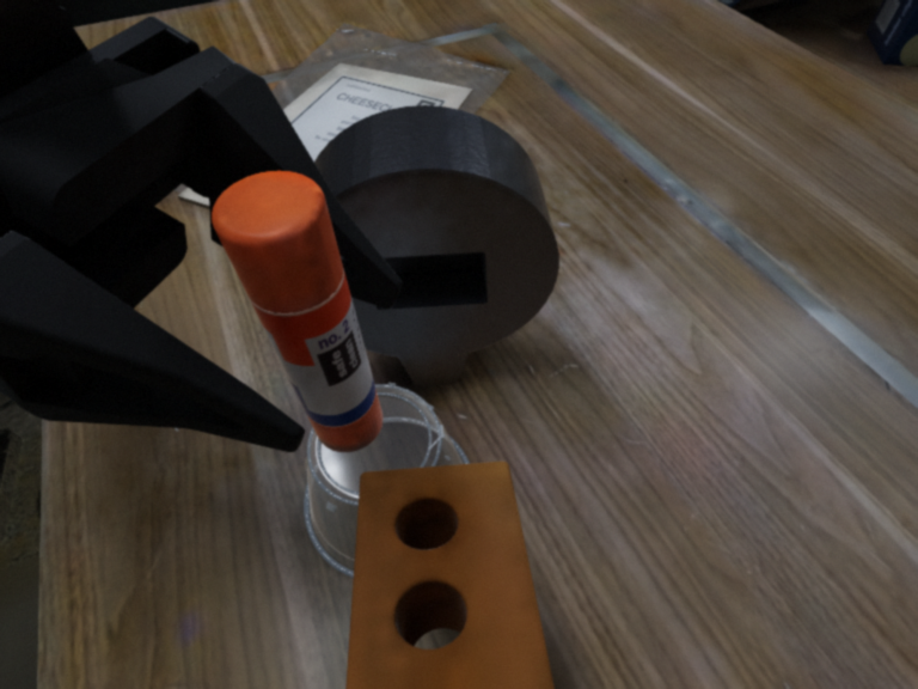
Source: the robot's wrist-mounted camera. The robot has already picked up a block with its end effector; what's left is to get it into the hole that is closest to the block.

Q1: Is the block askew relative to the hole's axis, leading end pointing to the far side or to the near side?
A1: Far side
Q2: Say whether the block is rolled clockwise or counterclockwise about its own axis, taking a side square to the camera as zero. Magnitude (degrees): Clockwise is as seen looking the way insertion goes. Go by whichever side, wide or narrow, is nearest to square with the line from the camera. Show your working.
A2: Across its leading end, its midline runs from (366, 498) to (512, 486)
Square to the camera, that would run from (365, 497) to (512, 486)
So it's rolled about 0°
Final answer: 0°
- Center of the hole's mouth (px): (428, 282)
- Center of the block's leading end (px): (439, 492)
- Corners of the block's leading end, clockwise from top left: (360, 470), (513, 458), (510, 511), (371, 523)
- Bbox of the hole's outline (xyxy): [363, 251, 489, 310]
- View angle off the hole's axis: 46°
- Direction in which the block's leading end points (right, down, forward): [-0.08, -0.61, 0.79]
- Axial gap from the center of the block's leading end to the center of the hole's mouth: 103.1 mm
